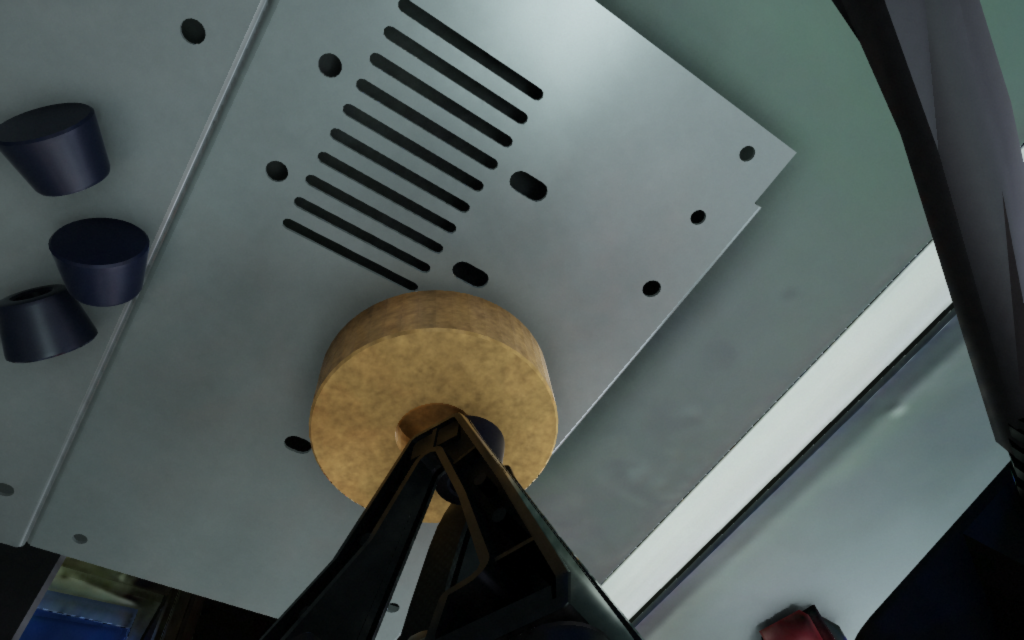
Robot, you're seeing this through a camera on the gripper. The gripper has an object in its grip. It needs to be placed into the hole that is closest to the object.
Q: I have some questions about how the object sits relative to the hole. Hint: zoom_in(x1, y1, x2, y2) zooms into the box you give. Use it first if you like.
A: zoom_in(400, 300, 650, 550)
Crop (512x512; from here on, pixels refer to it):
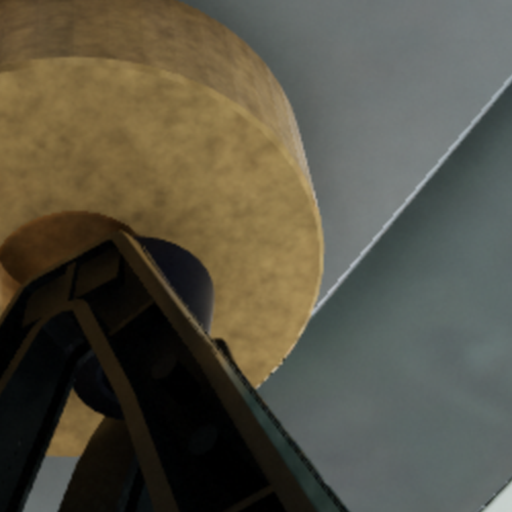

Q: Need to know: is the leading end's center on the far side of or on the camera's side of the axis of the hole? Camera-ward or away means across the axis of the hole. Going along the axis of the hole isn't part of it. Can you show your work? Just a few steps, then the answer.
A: Leading end at [134, 296], hole at [73, 277]
Gap along the axis ≈ 7.1 mm
Pushed straight in, it lands at [131, 257]
Its miss has a component of 17.6 px towards the camera
Scale that way ≈ 6.61 px/mm
Offset = 17.6 / 6.61 = 2.7 mm
=> camera's side

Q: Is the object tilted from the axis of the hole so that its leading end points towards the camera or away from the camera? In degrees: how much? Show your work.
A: Leading end at [134, 296]
10 mm back along its center line: [136, 358]
If it were straight, that would be at [137, 357]
The difference has a component of 1.1 px away from the camera
At about 6.95 px/mm, that's 1.1 / 6.95 = 0.2 mm
Its tail end leans asin(0.2 / 10) = 1° that way, so its leading end points towards the camera
=> 1 degree towards
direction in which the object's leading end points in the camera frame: [-0.08, -0.52, 0.85]
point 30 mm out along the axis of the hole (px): [74, 470]
